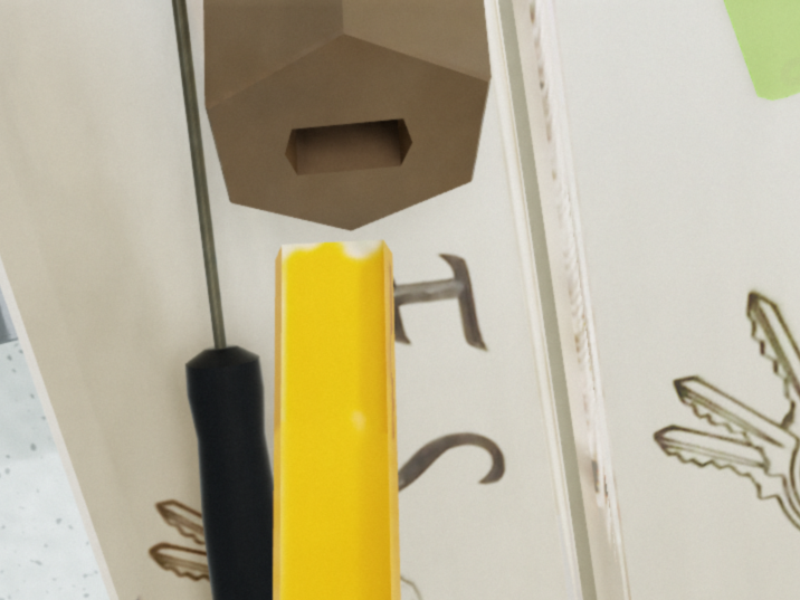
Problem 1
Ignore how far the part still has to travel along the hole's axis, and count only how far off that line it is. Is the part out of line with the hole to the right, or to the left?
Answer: left

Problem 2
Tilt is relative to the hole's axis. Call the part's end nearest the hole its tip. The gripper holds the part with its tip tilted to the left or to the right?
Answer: The tip is tilted to the right.

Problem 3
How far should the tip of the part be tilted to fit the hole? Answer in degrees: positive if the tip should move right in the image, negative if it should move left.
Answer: -2.1°

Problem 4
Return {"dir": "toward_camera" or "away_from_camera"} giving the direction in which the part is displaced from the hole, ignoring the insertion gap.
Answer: {"dir": "toward_camera"}

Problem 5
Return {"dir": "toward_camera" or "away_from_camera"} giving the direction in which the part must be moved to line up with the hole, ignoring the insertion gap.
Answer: {"dir": "away_from_camera"}
